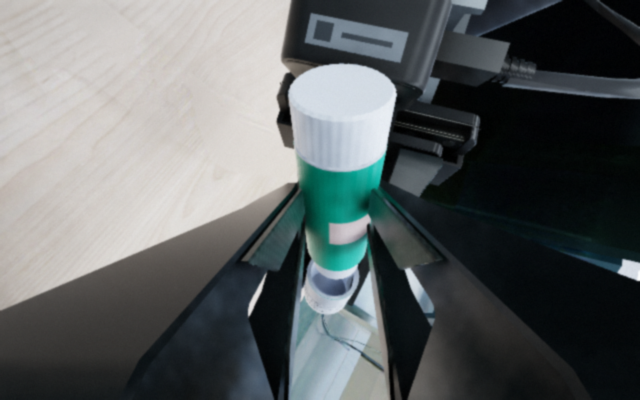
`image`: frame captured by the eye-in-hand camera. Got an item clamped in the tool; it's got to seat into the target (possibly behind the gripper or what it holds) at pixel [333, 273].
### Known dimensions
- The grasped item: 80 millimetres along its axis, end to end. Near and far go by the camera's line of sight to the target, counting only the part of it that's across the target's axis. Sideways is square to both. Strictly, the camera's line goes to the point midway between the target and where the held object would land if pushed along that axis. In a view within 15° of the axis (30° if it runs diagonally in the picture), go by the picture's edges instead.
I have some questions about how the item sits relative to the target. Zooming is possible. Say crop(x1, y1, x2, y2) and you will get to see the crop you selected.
crop(280, 120, 480, 320)
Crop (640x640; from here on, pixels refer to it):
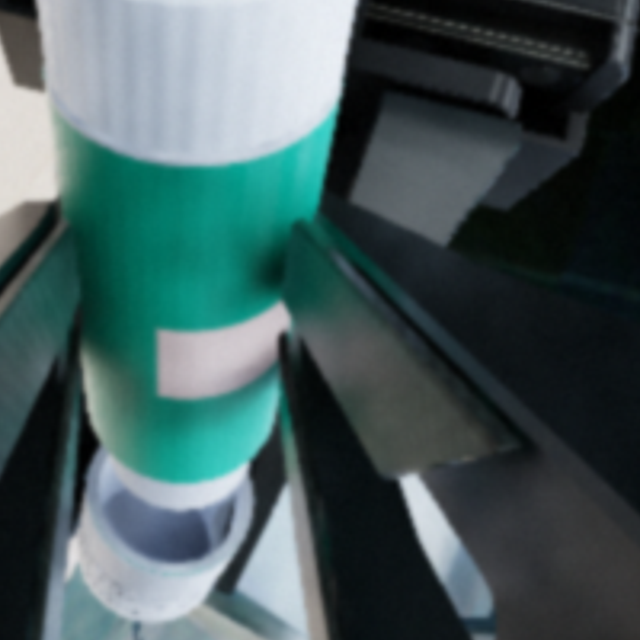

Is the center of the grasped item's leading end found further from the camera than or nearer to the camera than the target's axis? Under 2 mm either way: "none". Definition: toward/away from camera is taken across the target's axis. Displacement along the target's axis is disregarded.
Further

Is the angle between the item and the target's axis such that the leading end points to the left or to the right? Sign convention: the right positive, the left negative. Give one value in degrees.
+8

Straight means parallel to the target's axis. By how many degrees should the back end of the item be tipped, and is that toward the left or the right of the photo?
8°, toward the right.

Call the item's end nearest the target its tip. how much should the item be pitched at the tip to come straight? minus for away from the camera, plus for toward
-2°

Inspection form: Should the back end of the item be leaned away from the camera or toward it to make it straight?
The back end should be leaned 2° toward the camera.

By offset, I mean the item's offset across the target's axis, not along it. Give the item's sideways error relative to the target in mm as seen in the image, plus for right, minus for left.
-1 mm

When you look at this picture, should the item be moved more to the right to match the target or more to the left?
right
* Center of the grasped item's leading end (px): [179, 441]
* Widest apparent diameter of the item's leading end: 143 px
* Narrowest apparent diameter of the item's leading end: 129 px
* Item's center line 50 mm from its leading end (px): [187, 194]
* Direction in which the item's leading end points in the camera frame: [0.03, 0.63, 0.78]
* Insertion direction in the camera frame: [-0.09, 0.57, 0.82]
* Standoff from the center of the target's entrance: 11 mm
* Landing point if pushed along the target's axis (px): [169, 469]
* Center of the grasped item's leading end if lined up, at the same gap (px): [181, 462]
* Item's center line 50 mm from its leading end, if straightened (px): [257, 228]
